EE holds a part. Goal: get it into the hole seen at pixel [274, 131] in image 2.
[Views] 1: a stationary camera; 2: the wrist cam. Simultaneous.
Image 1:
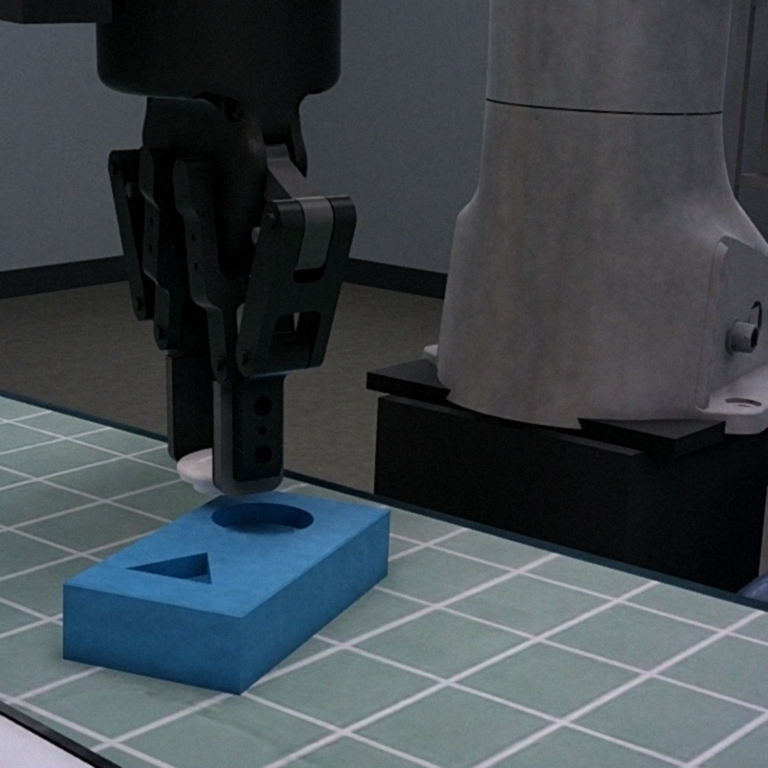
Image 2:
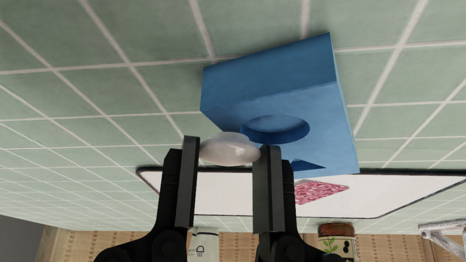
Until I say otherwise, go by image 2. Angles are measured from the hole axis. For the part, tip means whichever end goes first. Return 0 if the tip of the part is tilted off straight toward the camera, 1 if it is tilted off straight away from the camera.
0

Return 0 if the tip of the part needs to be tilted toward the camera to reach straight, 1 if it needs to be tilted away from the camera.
1

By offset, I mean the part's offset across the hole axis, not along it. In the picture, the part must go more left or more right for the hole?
More right

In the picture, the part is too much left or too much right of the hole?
Too much left

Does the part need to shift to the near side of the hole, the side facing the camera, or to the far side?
far

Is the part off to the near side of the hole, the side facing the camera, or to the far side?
near

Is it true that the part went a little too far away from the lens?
No
